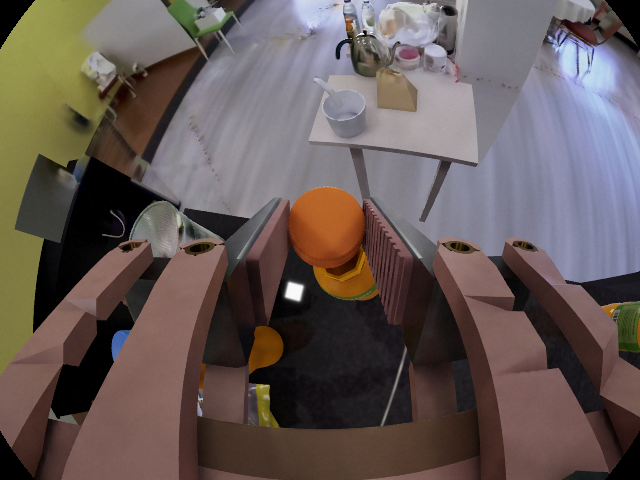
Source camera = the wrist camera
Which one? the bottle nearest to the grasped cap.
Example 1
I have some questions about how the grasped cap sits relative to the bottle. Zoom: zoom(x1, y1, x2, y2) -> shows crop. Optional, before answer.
zoom(260, 170, 400, 310)
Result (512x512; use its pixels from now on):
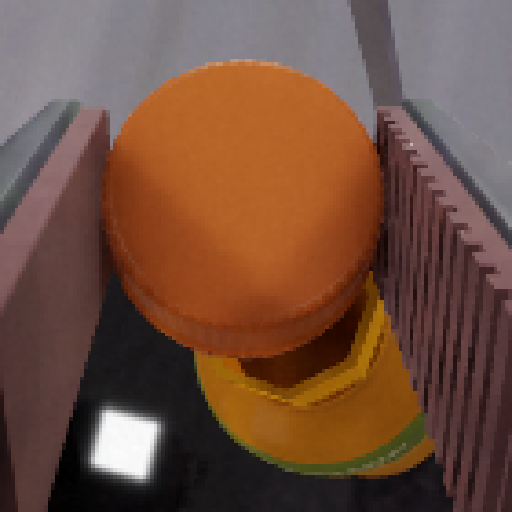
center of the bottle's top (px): x=282, y=302
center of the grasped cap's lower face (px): x=242, y=227
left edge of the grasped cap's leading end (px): x=111, y=228
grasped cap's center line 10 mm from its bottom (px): x=243, y=205
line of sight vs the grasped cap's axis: 14.2°
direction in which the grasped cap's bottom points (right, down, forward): [0.02, 0.22, 0.98]
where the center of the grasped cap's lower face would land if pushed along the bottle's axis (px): x=270, y=260
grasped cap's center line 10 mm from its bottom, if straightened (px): x=222, y=204

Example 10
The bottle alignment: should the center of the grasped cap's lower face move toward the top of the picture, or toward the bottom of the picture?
down

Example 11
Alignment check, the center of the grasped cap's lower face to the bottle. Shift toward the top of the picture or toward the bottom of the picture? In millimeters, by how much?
6 mm down

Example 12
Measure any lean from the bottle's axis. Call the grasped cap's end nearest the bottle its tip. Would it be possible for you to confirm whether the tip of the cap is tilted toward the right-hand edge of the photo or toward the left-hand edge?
It is tilted toward the left-hand edge.

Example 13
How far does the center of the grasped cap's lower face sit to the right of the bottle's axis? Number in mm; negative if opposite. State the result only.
-2

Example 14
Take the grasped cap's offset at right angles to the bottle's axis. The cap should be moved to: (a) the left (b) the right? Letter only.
b
